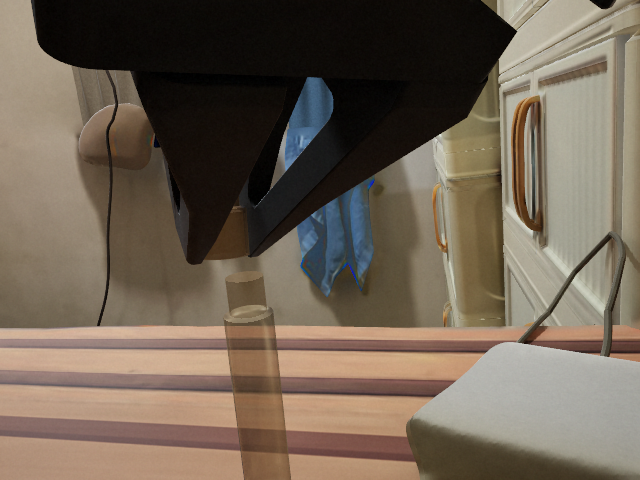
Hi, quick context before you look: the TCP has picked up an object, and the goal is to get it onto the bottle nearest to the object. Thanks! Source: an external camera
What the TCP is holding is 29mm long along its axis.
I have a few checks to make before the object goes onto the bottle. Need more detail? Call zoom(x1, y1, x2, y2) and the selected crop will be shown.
zoom(160, 200, 280, 320)
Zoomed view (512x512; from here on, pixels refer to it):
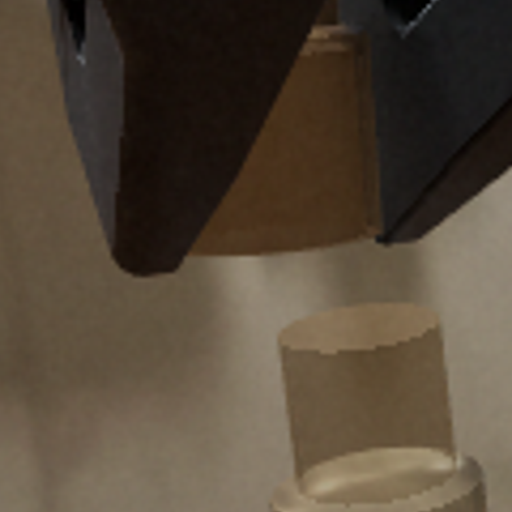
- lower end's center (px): [273, 239]
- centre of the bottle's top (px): [359, 326]
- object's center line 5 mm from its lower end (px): [267, 161]
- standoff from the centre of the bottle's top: 6 mm
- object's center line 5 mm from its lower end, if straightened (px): [263, 163]
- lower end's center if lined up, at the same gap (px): [347, 231]
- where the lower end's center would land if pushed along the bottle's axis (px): [285, 334]

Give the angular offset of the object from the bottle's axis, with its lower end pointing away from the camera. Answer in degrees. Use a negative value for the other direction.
-6

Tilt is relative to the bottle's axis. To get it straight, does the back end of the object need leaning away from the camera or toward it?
Toward the camera

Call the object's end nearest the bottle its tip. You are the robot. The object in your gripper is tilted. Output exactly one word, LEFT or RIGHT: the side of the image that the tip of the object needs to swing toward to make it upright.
RIGHT

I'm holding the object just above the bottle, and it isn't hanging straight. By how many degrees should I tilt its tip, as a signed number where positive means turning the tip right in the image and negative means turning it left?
3°

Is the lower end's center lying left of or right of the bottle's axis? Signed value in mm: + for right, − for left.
-5
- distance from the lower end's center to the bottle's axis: 5 mm
